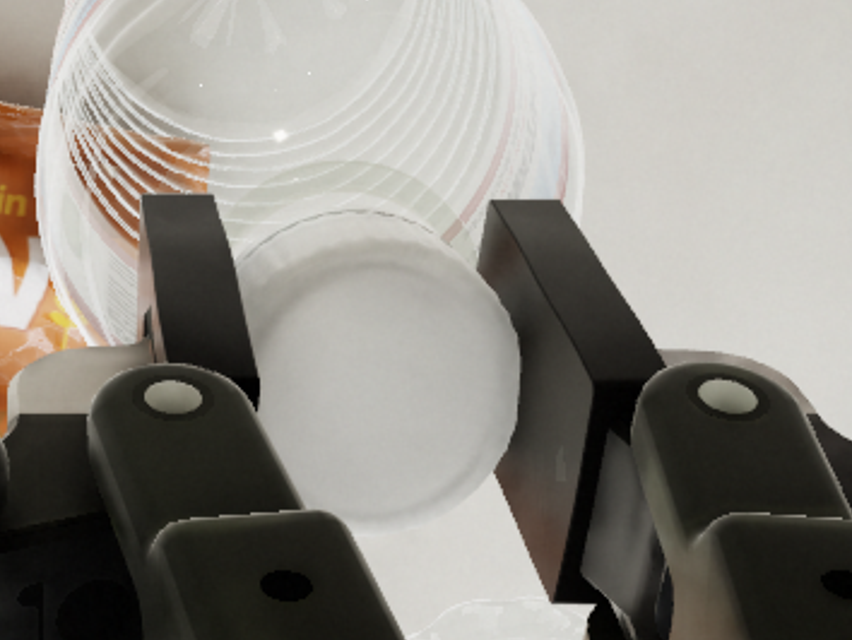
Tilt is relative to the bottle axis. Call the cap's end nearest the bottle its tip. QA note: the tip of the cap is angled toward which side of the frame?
Left
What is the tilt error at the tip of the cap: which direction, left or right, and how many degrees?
Left, 5°
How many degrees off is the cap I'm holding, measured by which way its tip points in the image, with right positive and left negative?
-5°
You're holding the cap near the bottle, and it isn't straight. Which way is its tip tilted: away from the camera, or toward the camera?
away
